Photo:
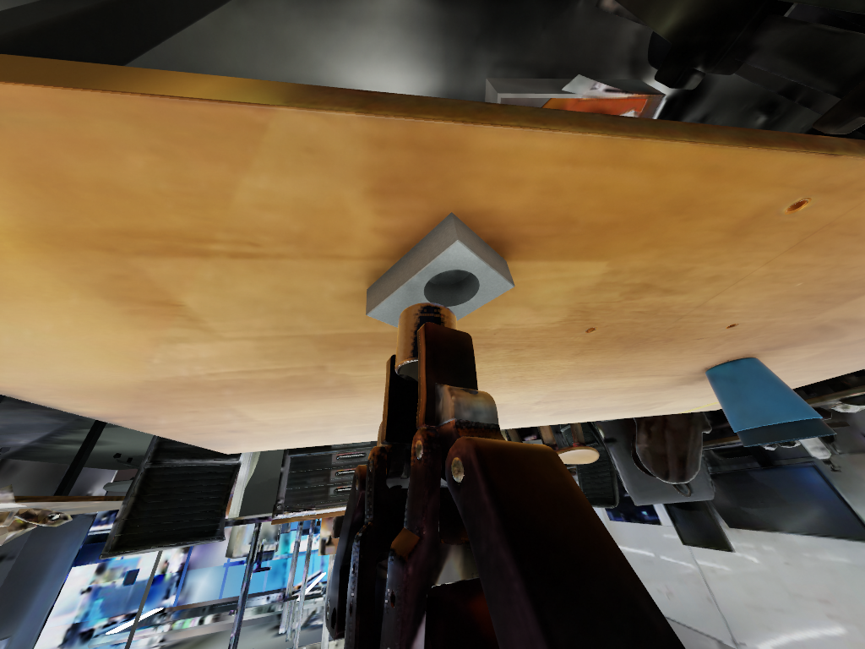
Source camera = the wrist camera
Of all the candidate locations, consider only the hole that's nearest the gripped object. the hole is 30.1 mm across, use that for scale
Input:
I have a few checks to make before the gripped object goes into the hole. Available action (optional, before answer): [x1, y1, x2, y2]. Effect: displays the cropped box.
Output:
[310, 210, 500, 400]
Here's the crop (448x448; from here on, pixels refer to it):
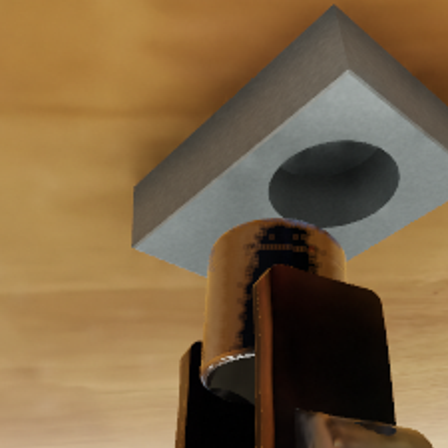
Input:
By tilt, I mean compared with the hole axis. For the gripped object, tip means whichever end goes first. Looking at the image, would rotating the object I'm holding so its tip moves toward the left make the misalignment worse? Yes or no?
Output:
No
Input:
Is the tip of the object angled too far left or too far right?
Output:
Too far right
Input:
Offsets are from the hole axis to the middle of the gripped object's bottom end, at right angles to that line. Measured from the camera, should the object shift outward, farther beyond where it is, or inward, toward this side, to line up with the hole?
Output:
Outward
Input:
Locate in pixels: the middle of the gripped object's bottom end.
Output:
[277, 253]
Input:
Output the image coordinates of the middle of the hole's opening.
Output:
[333, 187]
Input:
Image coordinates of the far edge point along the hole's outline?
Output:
[337, 226]
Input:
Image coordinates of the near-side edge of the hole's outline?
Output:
[330, 141]
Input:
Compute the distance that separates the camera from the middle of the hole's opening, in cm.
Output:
14.5 cm
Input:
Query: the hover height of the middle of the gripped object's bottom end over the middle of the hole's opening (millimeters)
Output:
20.2
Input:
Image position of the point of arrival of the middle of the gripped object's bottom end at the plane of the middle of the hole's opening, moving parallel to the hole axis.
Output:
[268, 177]
